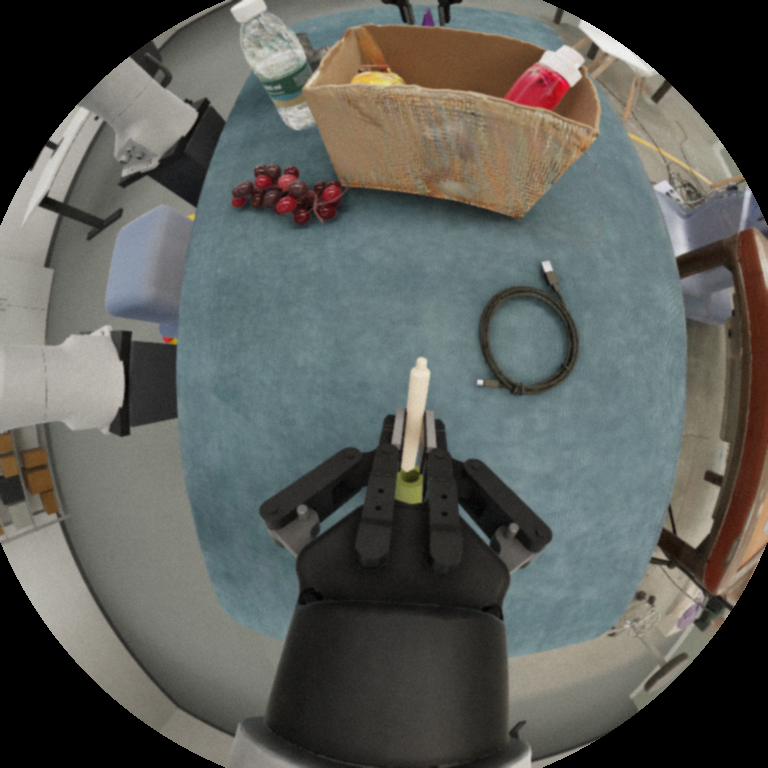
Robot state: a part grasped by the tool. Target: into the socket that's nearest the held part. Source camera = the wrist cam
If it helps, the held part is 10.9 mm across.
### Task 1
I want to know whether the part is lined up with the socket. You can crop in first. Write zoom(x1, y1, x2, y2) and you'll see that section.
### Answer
zoom(370, 410, 470, 510)
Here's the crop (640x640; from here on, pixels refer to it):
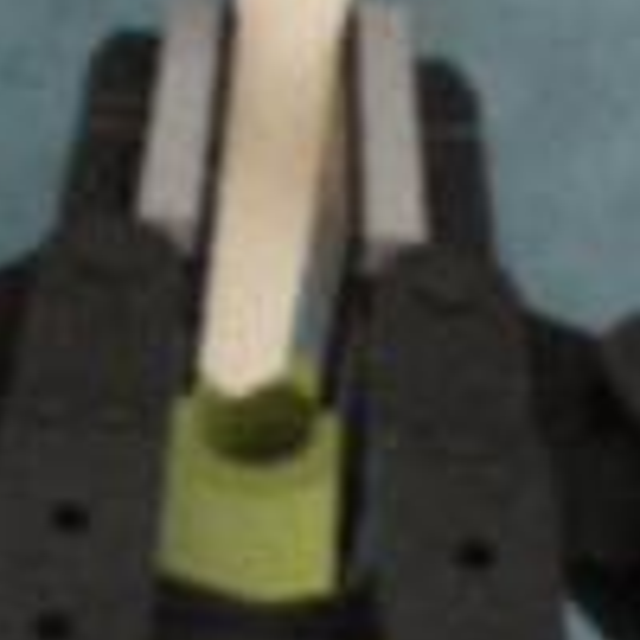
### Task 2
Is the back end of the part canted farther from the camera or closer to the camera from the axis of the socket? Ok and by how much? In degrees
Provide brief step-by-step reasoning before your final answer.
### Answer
If it were straight, the part would be seen about 43° from end-on
It's seen about 37° from end-on
Its back end leans 43 - 37 = 6° closer to the camera, so its leading end points farther from the camera
So: 6° closer
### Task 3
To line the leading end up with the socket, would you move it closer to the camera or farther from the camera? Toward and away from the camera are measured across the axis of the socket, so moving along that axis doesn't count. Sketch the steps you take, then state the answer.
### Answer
Leading end at [234, 385], socket at [257, 420]
Gap along the axis ≈ 9.8 mm
Pushed straight in, it lands at [233, 439]
Its miss has a component of 19.4 px closer to the camera
Scale that way ≈ 5.89 px/mm
Offset = 19.4 / 5.89 = 3.3 mm
So: Farther
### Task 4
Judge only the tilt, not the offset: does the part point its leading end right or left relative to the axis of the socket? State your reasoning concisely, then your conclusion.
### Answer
Leading end at [234, 385]
50 mm back along its center line: [278, 92]
If it were straight, that would be at [242, 53]
The difference has a component of 36.9 px right
At about 9.77 px/mm, that's 36.9 / 9.77 = 3.8 mm
Its back end leans asin(3.8 / 50) = 4° that way, so its leading end points left
So: Left
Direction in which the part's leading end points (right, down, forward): [-0.03, 0.80, 0.60]
